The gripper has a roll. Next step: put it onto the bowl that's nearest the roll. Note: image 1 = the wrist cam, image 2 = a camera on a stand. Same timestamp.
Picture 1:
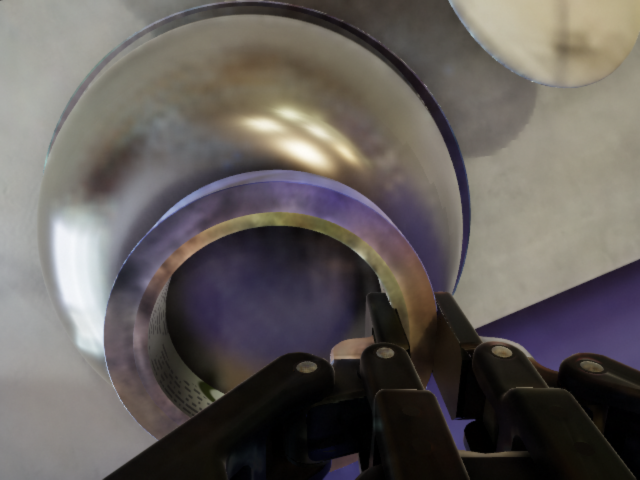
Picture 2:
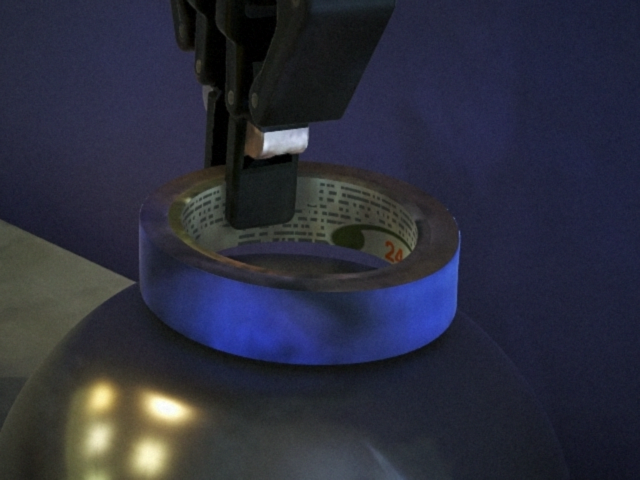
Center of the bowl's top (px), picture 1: (239,292)
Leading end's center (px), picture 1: (275,312)
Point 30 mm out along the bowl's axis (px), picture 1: (226,332)
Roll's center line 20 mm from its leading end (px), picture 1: (271,340)
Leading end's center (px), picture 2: (299,290)
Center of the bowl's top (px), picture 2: (293,314)
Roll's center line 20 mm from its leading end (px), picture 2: (303,230)
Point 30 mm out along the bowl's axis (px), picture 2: (298,221)
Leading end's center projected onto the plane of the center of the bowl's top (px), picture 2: (299,295)
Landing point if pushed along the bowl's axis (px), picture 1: (275,311)
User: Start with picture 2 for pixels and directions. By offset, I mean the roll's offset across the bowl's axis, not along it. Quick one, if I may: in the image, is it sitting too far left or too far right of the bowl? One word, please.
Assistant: right
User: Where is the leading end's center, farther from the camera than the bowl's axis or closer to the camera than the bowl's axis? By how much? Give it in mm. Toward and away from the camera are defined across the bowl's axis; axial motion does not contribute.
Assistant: Farther, 13.4 mm
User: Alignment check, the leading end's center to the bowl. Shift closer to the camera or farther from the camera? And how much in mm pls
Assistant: Closer, 13.4 mm
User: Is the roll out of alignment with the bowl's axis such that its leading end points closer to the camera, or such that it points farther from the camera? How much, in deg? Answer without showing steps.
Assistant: Farther, 0.3°
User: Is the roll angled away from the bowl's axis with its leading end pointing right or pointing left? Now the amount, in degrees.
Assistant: Left, 0.1°
